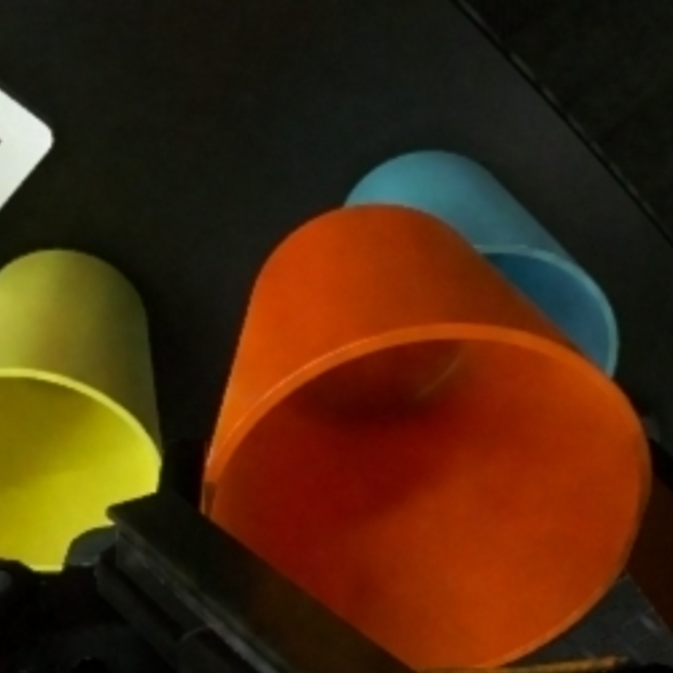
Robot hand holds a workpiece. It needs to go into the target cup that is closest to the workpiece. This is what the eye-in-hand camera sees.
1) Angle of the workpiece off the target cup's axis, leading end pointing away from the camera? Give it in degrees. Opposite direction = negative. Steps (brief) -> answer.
Leading end at [371, 315]
50 mm back along its center line: [403, 432]
If it were straight, that would be at [404, 456]
The difference has a component of 22.2 px nearer to the camera
At about 3.78 px/mm, that's 22.2 / 3.78 = 5.9 mm
Its back end leans asin(5.9 / 50) = 7° that way, so its leading end points further from the camera
Answer: 7

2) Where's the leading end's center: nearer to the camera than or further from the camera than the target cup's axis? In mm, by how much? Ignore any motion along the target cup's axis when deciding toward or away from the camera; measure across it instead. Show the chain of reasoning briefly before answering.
Leading end at [371, 315], target cup at [478, 374]
Gap along the axis ≈ 5.2 mm
Pushed straight in, it lands at [368, 303]
Its miss has a component of 100.7 px nearer to the camera
Scale that way ≈ 3.17 px/mm
Offset = 100.7 / 3.17 = 31.8 mm
Answer: Nearer, 31.8 mm

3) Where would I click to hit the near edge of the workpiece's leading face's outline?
[333, 208]

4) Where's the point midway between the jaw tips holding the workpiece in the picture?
[405, 466]

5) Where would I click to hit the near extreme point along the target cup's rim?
[447, 260]

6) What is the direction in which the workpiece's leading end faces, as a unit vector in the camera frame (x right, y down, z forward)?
[-0.09, -0.48, 0.87]
